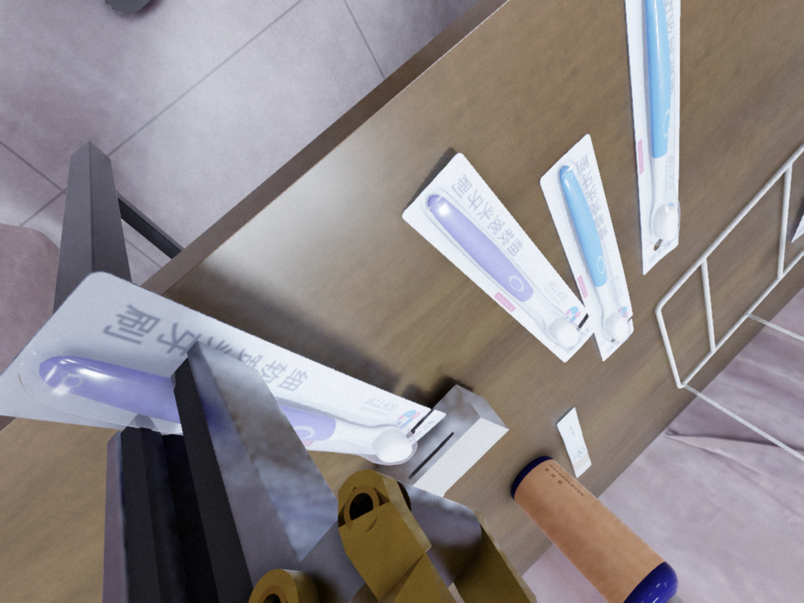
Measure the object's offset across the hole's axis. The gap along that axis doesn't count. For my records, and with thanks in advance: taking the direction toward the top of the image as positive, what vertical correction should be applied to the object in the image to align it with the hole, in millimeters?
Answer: -10.9 mm

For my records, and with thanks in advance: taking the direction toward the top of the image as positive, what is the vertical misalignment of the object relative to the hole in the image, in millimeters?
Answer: +10.9 mm

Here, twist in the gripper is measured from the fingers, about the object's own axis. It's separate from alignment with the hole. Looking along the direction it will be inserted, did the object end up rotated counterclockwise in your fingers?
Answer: No

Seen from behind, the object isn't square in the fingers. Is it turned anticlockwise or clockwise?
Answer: clockwise

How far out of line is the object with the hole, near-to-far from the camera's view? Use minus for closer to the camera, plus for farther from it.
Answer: +7.4 mm

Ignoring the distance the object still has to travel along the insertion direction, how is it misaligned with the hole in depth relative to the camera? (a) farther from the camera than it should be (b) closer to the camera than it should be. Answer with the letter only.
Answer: a

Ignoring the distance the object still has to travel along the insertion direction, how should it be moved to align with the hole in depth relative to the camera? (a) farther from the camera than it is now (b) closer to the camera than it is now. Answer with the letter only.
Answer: b

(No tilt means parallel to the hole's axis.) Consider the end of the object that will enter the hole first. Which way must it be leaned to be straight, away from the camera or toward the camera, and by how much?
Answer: Toward the camera, 15°

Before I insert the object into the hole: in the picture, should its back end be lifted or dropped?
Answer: Lifted

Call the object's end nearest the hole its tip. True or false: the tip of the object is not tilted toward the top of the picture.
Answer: False
